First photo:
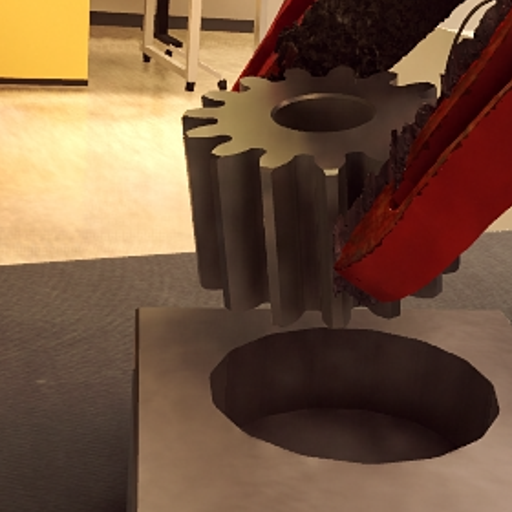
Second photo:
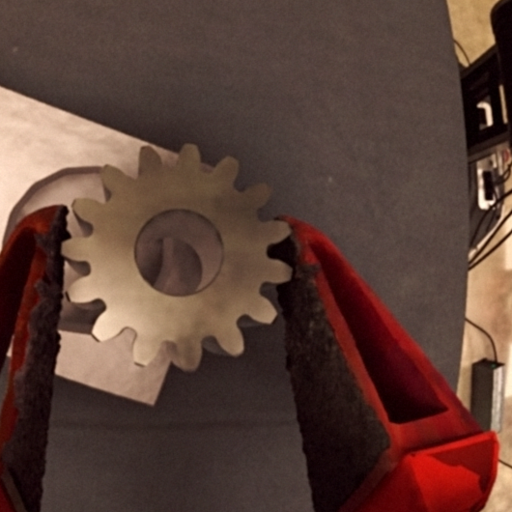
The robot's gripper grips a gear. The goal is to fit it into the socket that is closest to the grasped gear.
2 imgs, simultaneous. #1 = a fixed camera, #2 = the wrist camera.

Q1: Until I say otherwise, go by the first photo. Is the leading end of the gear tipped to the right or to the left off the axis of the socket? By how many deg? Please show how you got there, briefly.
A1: Leading end at [330, 257]
20 mm back along its center line: [325, 144]
If it were straight, that would be at [342, 138]
The difference has a component of 15.6 px to the left
At about 6.48 px/mm, that's 15.6 / 6.48 = 2.4 mm
Its rear end leans asin(2.4 / 20) = 7° that way, so its leading end points to the right
Answer: Right, 7 degrees
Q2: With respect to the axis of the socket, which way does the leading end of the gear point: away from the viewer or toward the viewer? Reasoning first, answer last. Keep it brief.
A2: If it were straight, the gear would be seen about 70° from end-on
It's seen about 60° from end-on
Its rear end leans 70 - 60 = 10° toward the viewer, so its leading end points away from the viewer
Answer: Away
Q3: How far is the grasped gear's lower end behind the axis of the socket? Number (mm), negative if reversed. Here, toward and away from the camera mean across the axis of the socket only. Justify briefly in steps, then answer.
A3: Leading end at [330, 257], socket at [356, 386]
Gap along the axis ≈ 13.8 mm
Pushed straight in, it lands at [322, 335]
Its miss has a component of 48.0 px away from the viewer
Scale that way ≈ 2.74 px/mm
Offset = 48.0 / 2.74 = 17.5 mm
Answer: 17.5
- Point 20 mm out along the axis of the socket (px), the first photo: [370, 262]
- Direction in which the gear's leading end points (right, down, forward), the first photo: [-0.02, 0.89, 0.45]
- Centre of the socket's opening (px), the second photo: [87, 250]
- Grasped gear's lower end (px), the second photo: [168, 270]
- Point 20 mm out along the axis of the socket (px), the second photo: [87, 253]
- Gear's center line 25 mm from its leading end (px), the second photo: [179, 252]
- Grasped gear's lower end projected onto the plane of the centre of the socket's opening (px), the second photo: [159, 267]
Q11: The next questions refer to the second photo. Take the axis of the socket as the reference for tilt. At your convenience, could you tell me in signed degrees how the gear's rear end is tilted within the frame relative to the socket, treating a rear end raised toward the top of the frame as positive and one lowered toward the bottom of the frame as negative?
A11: +11°
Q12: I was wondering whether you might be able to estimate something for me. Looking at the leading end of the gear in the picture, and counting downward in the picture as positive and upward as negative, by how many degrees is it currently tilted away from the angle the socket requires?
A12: +11°
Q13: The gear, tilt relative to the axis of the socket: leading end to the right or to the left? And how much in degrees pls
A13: Right, 5 degrees
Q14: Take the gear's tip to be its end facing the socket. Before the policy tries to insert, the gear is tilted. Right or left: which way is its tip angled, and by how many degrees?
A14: Right, 5 degrees
